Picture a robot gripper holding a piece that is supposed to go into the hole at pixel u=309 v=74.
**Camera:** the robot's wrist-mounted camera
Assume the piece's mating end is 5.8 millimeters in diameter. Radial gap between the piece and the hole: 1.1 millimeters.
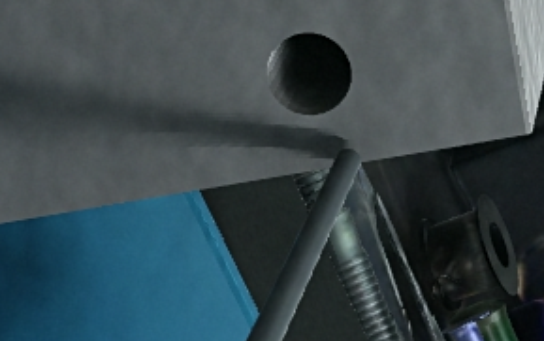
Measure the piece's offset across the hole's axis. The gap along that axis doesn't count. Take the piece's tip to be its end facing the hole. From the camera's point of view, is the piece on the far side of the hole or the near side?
The far side
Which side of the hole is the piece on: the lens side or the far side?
the far side
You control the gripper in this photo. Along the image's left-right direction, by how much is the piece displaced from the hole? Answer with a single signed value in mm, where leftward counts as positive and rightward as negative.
-7 mm
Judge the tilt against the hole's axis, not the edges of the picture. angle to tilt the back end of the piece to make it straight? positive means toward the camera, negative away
+14.7°
